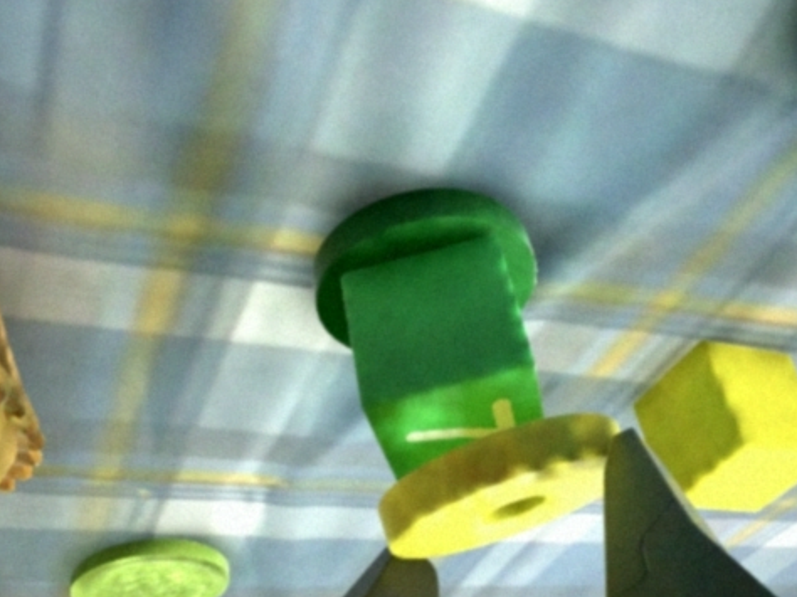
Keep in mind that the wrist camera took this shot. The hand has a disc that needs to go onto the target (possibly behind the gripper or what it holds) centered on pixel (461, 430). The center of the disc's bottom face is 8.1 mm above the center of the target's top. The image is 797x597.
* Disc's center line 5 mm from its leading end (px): (507, 495)
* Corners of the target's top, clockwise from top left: (359, 409), (536, 364), (551, 448), (397, 486)
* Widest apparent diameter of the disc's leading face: 254 px
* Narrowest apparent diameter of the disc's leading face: 64 px
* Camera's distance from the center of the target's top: 17.2 cm
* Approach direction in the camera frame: [-0.17, -0.79, 0.60]
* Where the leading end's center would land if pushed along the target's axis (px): (487, 428)
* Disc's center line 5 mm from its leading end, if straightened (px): (503, 494)
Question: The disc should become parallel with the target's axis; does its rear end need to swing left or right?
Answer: Left
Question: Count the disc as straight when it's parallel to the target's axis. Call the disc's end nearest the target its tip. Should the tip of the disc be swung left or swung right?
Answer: It should be swung right.
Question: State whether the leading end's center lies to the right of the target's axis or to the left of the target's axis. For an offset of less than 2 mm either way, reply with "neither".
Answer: Right
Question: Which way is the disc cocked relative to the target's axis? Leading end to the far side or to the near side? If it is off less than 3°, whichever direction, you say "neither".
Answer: Near side
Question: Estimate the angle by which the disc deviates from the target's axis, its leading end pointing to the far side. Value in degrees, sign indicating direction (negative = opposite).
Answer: -12
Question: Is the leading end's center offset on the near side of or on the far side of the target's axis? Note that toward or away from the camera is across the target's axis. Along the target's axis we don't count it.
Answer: Far side
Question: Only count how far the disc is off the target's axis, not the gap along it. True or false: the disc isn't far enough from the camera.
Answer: False
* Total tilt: 14°
